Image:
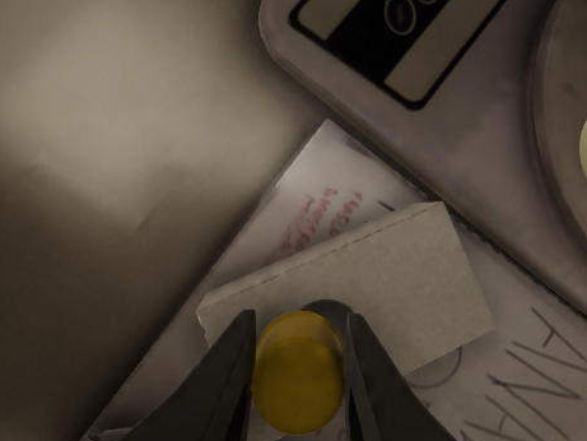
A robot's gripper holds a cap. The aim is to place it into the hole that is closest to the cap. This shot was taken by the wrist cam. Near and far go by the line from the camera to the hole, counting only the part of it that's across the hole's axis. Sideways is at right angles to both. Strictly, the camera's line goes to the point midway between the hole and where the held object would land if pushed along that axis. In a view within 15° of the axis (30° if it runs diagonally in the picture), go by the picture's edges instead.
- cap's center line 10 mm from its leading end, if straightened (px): [304, 370]
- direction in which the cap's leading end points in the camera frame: [-0.02, 0.12, 0.99]

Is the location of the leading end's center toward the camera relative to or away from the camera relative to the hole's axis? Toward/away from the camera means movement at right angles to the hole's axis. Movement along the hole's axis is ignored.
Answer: toward

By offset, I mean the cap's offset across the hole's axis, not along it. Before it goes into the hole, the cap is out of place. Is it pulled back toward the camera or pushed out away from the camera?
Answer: Pulled back
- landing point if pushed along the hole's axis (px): [295, 341]
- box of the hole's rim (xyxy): [283, 299, 366, 387]
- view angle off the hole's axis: 17°

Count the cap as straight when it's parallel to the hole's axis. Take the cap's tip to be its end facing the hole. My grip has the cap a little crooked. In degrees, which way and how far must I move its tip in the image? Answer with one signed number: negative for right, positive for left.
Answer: 6°
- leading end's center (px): [300, 357]
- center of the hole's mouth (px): [325, 343]
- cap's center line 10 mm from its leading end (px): [299, 371]
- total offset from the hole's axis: 8.1 mm
